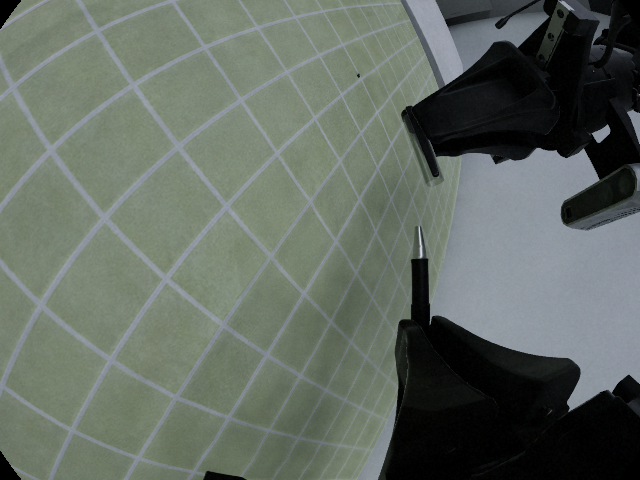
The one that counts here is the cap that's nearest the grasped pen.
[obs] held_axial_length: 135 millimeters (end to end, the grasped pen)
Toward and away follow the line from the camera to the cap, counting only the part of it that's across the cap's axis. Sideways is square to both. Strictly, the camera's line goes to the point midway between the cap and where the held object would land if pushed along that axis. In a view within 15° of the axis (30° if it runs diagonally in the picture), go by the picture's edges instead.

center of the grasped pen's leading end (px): (417, 226)
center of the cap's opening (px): (435, 182)
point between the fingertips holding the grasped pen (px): (419, 333)
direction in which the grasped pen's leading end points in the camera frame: [-0.02, -0.99, 0.10]
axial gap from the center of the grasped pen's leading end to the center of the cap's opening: 18.2 mm
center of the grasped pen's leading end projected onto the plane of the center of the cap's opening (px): (408, 191)
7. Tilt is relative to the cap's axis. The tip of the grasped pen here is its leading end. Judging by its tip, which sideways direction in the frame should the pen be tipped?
Left
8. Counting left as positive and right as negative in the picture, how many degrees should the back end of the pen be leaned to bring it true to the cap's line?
-11°
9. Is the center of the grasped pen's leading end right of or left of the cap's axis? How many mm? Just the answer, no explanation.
left, 14.3 mm
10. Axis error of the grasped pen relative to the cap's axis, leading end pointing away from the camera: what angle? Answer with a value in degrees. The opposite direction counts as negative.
-2
